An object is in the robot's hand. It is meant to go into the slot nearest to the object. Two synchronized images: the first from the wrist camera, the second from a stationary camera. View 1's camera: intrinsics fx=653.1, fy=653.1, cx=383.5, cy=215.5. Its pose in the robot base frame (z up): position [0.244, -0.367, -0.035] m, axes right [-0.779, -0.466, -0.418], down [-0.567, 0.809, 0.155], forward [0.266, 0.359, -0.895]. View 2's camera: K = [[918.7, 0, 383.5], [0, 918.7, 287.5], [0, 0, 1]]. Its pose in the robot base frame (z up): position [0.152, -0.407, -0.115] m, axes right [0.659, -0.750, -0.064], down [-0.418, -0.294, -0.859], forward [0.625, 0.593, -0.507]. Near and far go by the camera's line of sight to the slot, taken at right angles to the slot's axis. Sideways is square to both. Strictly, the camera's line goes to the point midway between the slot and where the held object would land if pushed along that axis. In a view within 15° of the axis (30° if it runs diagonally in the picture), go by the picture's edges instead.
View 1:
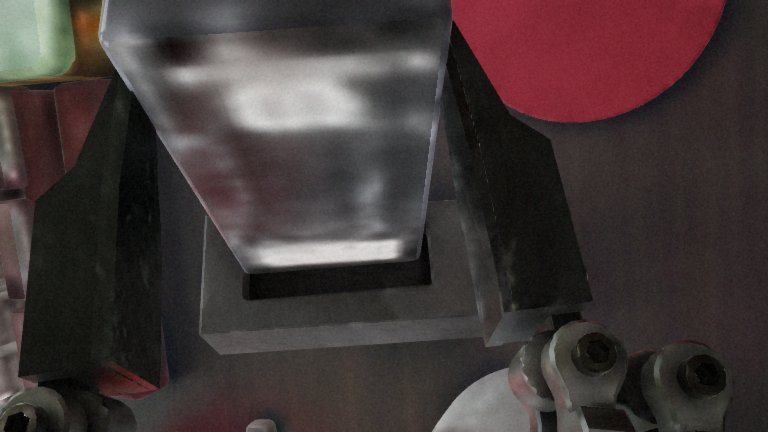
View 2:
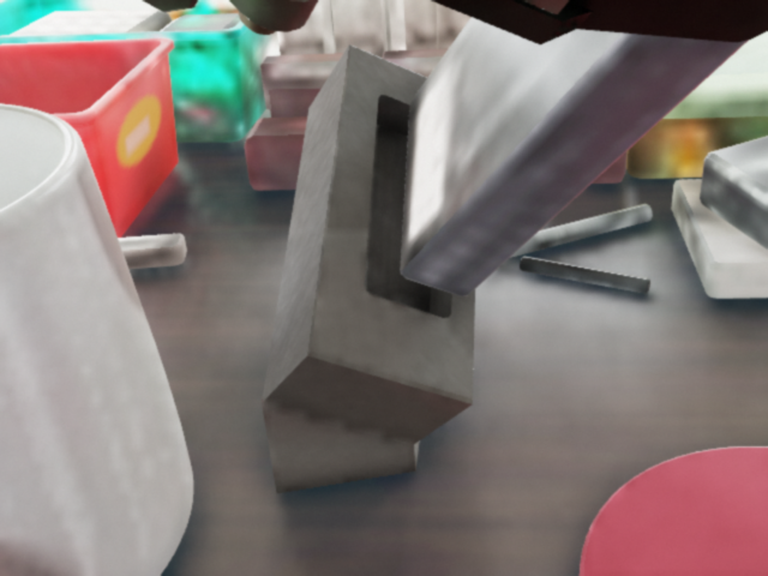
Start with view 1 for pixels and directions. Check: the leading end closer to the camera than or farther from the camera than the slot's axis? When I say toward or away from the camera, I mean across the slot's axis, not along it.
farther

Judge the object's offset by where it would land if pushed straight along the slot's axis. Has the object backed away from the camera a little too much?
Yes

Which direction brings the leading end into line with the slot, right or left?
right

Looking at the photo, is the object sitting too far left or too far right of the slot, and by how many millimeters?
Too far left, 0.7 mm

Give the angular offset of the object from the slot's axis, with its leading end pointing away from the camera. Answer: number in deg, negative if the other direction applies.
1

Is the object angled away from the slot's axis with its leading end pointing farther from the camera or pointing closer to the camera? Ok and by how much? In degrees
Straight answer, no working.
farther, 1 deg

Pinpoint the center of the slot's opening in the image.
(337,258)

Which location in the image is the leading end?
(332,243)

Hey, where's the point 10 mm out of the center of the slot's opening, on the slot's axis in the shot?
(335,246)

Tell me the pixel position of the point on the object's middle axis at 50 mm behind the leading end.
(316,168)

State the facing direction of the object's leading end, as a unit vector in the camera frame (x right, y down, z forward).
[0.00, 0.40, 0.92]

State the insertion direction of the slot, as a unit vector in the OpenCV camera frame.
[0.01, 0.42, 0.91]

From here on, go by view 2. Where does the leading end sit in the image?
(434,197)

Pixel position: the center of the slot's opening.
(413,200)

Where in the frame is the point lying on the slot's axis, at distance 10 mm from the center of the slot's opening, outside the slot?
(433,177)

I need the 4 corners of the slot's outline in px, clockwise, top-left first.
(379,92), (459,125), (451,320), (358,290)

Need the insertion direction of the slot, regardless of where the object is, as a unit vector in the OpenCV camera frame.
[-0.45, 0.45, 0.77]

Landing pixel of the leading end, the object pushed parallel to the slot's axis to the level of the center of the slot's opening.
(429,201)

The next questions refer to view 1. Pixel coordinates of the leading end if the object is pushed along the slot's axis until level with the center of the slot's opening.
(332,245)

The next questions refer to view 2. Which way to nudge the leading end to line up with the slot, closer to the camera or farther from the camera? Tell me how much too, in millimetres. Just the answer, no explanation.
closer, 3.4 mm

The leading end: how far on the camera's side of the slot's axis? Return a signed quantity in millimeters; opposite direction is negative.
-3.4
